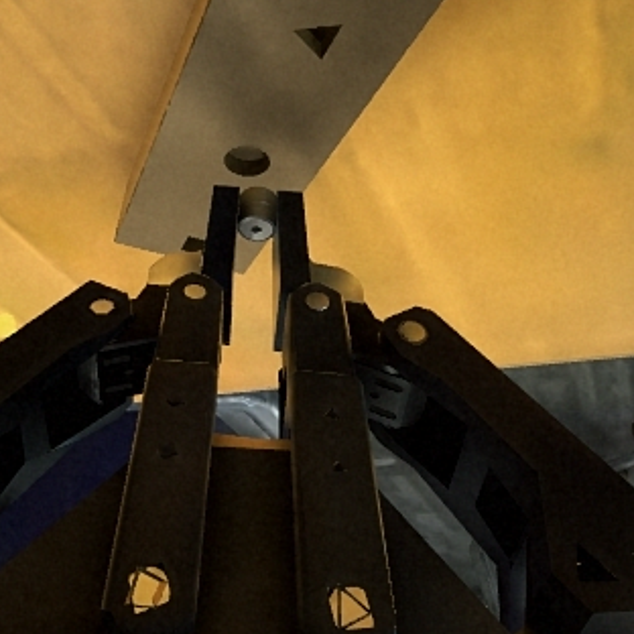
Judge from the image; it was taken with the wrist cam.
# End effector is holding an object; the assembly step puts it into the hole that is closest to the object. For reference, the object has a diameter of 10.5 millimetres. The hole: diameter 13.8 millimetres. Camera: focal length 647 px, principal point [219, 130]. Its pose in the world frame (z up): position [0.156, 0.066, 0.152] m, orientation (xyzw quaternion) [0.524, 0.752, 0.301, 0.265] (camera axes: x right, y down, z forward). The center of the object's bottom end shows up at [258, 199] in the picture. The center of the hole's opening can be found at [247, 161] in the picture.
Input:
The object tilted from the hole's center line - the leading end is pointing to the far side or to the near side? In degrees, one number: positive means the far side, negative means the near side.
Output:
+5.8
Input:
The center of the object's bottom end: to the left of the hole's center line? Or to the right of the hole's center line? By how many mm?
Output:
Right, 4 mm
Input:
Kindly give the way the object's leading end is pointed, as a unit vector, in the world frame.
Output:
[0.09, 0.04, -0.99]
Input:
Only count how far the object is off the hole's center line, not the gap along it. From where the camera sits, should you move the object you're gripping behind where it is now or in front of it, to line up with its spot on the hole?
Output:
Behind
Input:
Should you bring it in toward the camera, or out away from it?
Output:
Out away from it
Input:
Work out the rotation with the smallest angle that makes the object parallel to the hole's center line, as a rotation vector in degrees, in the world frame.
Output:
[-2, 5, 0]
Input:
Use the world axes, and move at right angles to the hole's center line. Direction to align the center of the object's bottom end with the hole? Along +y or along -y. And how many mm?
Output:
-y, 2 mm
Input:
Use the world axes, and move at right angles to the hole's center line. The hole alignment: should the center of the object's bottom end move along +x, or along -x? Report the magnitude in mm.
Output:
+x, 7 mm
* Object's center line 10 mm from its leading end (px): [256, 227]
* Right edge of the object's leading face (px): [277, 200]
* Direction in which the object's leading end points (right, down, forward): [0.09, -0.66, 0.75]
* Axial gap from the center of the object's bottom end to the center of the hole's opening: 18 mm
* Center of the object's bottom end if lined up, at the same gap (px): [243, 211]
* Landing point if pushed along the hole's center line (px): [261, 148]
